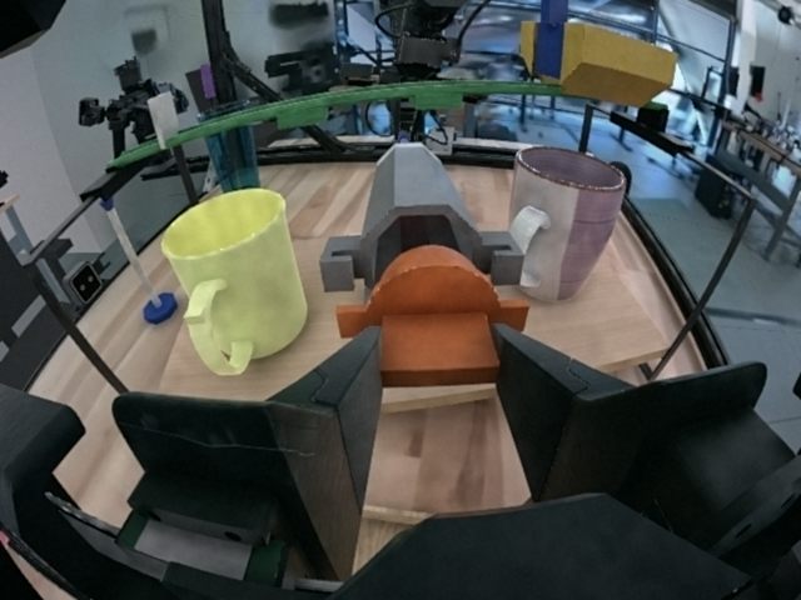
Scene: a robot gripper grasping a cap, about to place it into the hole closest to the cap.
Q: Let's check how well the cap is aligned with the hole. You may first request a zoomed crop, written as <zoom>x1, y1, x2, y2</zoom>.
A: <zoom>320, 210, 560, 450</zoom>
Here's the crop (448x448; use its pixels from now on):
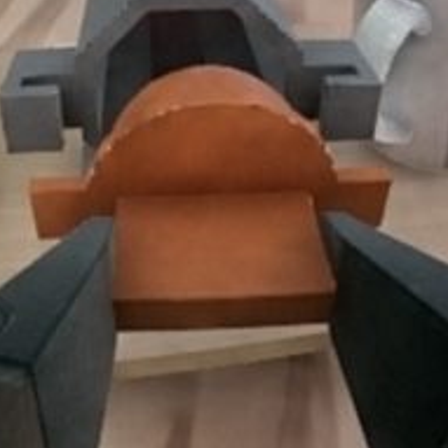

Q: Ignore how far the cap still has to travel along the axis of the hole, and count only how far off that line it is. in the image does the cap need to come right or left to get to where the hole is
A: left

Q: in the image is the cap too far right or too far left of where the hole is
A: too far right

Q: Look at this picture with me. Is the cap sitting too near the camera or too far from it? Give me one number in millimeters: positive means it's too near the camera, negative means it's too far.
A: -6 mm

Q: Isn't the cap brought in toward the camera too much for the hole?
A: No

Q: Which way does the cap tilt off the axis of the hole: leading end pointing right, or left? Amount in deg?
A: 1° right

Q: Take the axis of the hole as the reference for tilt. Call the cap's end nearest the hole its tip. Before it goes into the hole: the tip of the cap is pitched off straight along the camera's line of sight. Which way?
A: Toward the lens

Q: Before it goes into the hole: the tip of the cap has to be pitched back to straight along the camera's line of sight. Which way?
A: Away from the lens
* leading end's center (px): [204, 141]
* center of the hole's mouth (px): [190, 97]
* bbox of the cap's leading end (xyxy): [116, 63, 292, 209]
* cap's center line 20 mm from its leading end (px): [212, 204]
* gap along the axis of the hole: 9 mm
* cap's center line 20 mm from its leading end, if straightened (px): [214, 200]
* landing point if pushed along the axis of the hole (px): [201, 119]
